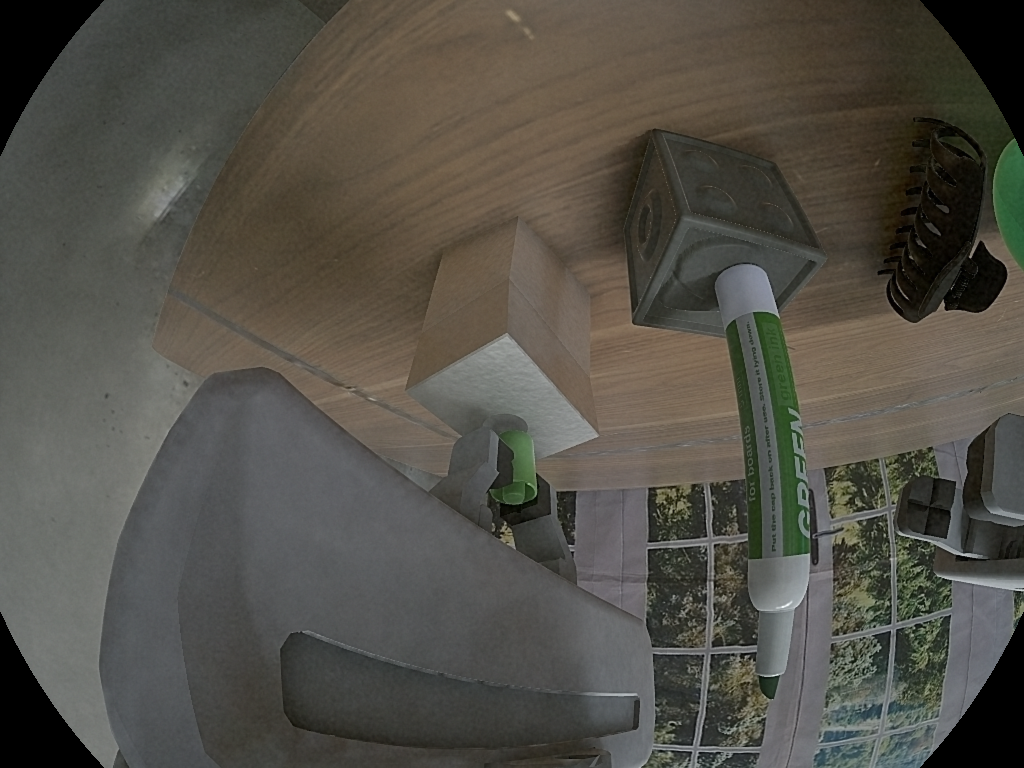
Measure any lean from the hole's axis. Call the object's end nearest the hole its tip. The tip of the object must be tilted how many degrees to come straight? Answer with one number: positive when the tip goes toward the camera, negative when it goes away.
+4°

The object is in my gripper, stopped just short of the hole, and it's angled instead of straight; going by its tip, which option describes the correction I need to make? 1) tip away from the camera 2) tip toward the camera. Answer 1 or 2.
2

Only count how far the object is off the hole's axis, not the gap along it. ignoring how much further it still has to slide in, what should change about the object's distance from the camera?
make it closer

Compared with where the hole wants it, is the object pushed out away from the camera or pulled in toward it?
Pushed out

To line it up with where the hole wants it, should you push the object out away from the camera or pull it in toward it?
Pull in

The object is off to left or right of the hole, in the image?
Right

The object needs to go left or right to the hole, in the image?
Left
